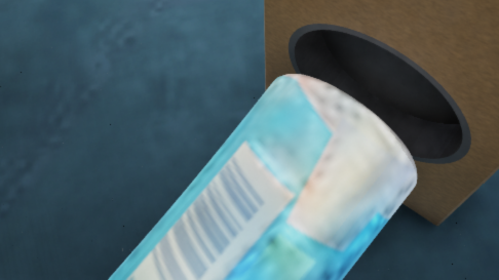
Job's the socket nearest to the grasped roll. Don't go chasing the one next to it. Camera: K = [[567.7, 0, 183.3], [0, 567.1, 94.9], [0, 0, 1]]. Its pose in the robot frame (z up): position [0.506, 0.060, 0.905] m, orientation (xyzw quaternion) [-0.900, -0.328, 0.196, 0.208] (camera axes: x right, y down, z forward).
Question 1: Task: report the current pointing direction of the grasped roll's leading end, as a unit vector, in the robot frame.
[0.00, 1.00, 0.06]
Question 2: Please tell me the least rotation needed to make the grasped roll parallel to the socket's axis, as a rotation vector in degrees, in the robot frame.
[-3, 0, 2]
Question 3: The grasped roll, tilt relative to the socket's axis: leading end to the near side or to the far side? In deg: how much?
near side, 4°
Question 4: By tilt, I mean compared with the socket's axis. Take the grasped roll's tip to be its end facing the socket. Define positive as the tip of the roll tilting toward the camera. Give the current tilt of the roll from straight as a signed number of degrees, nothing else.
4
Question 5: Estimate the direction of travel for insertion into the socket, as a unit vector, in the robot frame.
[-0.05, 1.00, 0.00]
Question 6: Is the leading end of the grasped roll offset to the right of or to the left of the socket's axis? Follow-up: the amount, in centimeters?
left, 0.1 cm
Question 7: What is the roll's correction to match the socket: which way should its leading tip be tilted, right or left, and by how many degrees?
Left, 2 degrees
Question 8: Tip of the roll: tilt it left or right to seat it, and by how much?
Left by 2°
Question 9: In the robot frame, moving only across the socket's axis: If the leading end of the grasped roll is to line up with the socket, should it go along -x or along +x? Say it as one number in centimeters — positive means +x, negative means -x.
0.1
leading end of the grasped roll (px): (345, 126)
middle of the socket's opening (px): (371, 96)
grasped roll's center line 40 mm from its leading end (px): (254, 238)
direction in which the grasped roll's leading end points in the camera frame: [0.66, -0.73, 0.20]
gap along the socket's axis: 1.2 cm
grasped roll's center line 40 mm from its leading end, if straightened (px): (258, 240)
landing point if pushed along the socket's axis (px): (369, 95)
